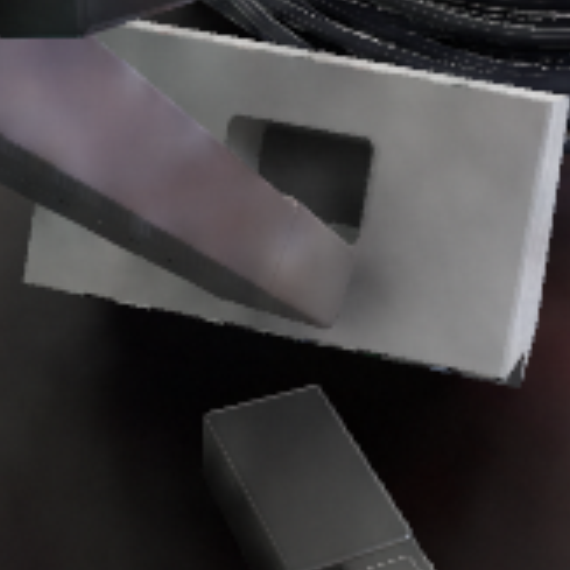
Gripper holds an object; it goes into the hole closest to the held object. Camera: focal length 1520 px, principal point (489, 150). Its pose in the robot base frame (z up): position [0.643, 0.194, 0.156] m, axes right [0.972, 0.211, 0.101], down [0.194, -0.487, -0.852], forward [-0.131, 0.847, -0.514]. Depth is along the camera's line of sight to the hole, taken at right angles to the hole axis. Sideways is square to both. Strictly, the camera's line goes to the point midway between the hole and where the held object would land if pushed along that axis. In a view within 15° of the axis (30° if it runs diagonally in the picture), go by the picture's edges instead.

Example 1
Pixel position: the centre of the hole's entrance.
(293, 179)

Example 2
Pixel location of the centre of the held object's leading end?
(288, 274)

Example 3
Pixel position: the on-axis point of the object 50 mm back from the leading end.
(165, 193)

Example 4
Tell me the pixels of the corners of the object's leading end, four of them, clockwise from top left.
(243, 217), (360, 251), (333, 333), (215, 297)

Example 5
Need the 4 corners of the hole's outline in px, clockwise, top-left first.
(229, 112), (375, 139), (357, 247), (212, 219)

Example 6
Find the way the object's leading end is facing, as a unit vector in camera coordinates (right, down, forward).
[0.14, 0.26, 0.96]

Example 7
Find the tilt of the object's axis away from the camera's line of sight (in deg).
19 degrees

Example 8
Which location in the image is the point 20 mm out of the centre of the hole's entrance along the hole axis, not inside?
(251, 191)

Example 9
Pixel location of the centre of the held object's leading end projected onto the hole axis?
(286, 181)

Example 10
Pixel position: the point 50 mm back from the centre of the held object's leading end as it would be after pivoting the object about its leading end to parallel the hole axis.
(160, 337)

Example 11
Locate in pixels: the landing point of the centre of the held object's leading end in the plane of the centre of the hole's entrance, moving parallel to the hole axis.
(294, 271)

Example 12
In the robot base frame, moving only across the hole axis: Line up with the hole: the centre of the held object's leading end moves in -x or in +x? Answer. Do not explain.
-x

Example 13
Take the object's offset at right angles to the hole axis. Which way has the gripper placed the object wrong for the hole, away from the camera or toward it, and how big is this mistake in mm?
Away from the camera, 4.7 mm.

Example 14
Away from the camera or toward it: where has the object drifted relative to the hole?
Away from it

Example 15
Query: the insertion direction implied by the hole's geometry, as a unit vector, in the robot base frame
[0.00, 0.89, -0.45]

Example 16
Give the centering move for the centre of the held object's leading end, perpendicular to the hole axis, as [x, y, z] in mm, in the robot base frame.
[-2.6, 5.7, 11.5]

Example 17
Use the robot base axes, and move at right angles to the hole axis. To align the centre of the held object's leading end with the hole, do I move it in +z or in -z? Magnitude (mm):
+z, 11.5 mm

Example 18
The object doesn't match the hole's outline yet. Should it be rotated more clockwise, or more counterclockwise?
It should be rotated more counterclockwise.

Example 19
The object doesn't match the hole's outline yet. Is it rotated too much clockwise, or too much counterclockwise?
It's rotated too much clockwise.

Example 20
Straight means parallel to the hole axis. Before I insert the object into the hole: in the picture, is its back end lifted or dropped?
Lifted

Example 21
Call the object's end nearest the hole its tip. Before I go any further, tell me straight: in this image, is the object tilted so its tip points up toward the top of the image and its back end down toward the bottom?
No
